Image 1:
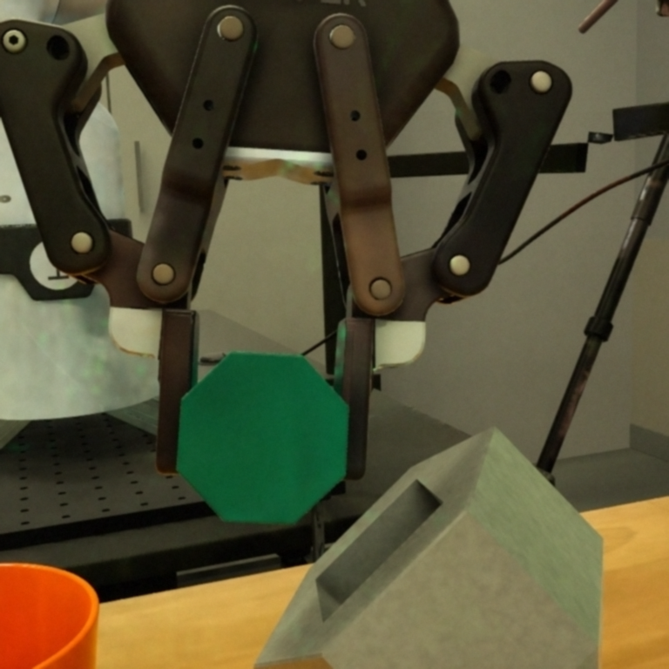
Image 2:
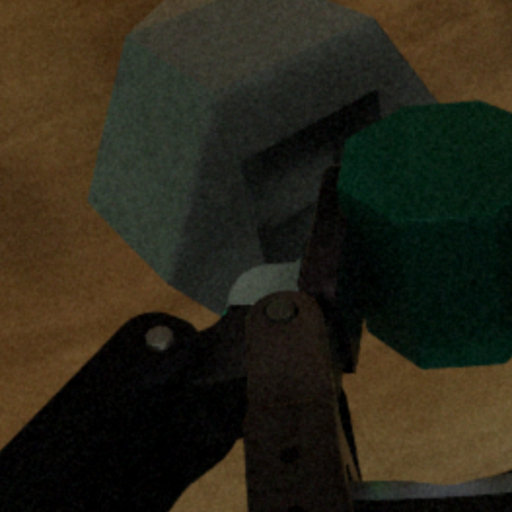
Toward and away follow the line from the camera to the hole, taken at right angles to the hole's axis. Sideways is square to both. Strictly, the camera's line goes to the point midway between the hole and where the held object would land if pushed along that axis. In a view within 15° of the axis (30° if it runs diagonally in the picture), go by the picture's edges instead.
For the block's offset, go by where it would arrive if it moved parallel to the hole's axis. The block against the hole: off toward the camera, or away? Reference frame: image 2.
toward the camera
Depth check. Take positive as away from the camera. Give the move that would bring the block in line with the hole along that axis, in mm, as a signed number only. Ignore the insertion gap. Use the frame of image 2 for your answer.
+8.2
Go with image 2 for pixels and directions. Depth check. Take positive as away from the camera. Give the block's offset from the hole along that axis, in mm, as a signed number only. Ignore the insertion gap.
-8.2
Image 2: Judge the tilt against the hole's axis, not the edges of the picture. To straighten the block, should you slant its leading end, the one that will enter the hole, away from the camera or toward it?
toward
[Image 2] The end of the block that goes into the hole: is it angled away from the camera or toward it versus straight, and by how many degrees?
Away from the camera, 1.6°
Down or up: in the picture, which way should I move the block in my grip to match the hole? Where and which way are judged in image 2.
down
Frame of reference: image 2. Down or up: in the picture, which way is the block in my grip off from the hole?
up
